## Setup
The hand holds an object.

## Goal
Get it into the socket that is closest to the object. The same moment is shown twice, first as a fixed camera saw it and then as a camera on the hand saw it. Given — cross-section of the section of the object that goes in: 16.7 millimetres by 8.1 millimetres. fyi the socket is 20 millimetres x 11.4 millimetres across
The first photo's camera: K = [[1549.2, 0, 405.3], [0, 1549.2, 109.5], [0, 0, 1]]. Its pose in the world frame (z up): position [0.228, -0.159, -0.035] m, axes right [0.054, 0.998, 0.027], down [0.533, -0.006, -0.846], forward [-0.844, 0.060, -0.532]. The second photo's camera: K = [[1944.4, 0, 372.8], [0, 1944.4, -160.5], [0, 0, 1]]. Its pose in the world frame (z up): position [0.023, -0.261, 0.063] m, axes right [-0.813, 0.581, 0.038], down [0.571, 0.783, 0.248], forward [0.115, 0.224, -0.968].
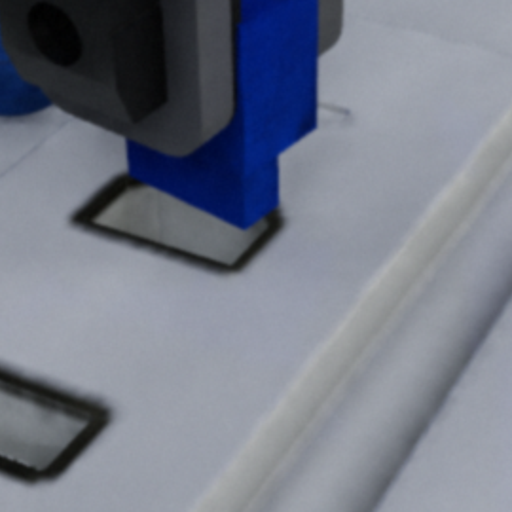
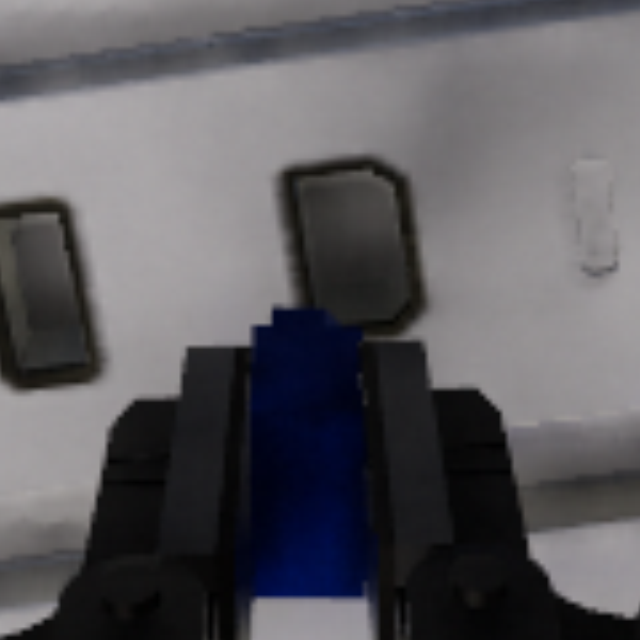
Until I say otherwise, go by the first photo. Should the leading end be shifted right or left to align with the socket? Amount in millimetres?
3.1 mm left

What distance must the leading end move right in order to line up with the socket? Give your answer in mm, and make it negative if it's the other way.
-3.1

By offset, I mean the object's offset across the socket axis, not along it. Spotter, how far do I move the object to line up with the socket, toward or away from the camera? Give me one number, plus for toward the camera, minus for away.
-10.5 mm

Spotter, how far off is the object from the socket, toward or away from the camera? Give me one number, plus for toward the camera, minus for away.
+10.5 mm

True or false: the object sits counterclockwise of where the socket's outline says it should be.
False.

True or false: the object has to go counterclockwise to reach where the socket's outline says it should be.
True.

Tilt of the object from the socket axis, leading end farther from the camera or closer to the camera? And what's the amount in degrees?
1° closer

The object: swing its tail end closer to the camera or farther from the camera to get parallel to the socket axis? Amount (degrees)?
1° closer

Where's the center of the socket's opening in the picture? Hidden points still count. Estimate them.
(183, 215)

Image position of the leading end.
(209, 186)

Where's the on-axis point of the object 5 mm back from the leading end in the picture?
(207, 147)

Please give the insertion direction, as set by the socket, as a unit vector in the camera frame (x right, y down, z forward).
[-0.03, 0.85, 0.53]

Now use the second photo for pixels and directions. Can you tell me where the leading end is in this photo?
(304, 374)

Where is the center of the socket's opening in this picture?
(354, 251)

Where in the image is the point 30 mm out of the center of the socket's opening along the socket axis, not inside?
(362, 386)

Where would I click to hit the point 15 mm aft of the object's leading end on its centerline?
(306, 448)

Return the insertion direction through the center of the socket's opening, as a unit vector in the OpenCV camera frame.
[-0.04, -0.25, 0.97]

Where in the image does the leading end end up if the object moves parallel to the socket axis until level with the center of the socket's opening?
(303, 324)

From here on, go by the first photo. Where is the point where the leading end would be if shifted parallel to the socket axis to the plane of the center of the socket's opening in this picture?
(213, 268)
